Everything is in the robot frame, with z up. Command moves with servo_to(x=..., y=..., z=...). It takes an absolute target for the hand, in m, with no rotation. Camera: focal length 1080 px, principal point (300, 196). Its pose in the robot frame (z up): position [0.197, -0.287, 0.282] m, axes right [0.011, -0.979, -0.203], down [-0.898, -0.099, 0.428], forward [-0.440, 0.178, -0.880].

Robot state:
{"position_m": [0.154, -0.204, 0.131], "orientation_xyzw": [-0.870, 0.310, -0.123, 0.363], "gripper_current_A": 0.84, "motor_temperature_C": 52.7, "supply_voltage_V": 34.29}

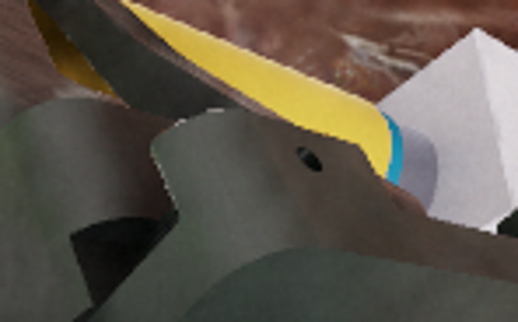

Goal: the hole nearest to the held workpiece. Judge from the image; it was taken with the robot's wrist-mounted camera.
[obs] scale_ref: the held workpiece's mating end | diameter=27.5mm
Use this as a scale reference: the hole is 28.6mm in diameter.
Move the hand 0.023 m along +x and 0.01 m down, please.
servo_to(x=0.177, y=-0.204, z=0.121)
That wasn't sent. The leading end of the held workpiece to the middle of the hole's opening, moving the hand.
servo_to(x=0.147, y=-0.209, z=0.123)
